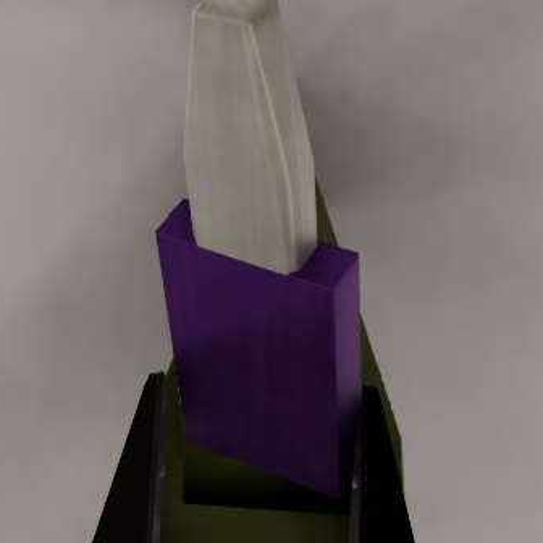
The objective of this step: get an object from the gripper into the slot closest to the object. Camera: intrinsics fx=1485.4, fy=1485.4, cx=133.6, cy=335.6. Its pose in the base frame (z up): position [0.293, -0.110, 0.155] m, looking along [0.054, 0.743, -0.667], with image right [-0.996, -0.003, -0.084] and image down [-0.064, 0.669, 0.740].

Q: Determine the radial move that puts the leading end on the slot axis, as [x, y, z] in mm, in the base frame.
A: [-0.4, 0.0, -0.2]
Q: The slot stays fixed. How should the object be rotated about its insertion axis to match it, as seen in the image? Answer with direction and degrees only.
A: counterclockwise 27 degrees
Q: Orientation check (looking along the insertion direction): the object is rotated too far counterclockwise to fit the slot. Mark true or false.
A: False
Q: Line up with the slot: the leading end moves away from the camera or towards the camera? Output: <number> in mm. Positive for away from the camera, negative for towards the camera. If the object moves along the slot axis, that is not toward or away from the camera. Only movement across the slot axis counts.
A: +0.2
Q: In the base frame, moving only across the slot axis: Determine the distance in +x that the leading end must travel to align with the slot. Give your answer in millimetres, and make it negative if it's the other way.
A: -0.4
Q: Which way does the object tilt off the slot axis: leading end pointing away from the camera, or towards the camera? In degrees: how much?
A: towards, 1°
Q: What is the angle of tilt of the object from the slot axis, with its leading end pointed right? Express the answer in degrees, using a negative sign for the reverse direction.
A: +7
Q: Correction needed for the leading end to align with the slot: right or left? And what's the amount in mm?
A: right, 0.4 mm
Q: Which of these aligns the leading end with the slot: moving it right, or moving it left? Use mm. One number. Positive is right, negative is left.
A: +0.4
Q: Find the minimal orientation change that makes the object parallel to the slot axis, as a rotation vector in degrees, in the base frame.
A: [-1, 0, -7]
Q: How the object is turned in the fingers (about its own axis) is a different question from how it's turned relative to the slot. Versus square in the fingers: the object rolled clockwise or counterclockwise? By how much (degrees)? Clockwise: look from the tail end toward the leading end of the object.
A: clockwise, 26°
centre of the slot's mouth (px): (272, 485)
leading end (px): (272, 452)
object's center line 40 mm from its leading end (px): (245, 127)
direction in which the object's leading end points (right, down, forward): [0.12, 0.69, 0.72]
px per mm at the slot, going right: 10.1
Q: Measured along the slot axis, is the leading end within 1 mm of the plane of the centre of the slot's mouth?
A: no
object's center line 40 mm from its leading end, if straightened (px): (309, 134)
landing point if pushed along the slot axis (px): (268, 486)
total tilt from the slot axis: 7°
